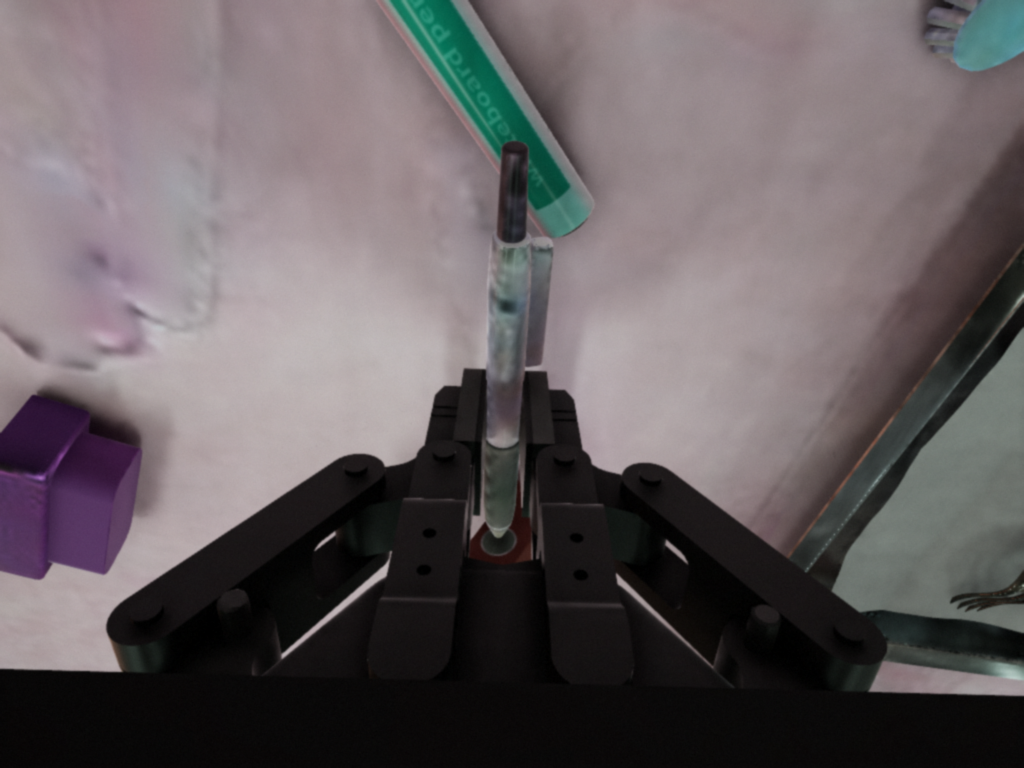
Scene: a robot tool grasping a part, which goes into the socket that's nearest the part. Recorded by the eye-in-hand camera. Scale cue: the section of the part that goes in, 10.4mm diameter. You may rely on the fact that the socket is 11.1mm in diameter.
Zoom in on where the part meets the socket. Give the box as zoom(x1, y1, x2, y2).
zoom(420, 470, 550, 600)
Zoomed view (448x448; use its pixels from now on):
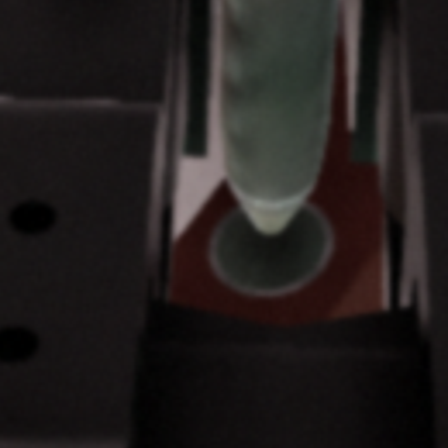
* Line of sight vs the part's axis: 32°
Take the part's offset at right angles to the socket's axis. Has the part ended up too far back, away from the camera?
No
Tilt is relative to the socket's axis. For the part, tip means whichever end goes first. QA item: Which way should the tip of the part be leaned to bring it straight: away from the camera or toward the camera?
The tip should be leaned 9° toward the camera.
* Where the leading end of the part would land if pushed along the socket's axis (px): (275, 249)
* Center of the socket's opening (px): (270, 244)
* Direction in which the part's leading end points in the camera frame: [-0.04, 0.69, 0.72]
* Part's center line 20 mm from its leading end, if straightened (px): (241, 87)
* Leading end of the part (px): (269, 221)
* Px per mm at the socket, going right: 10.0
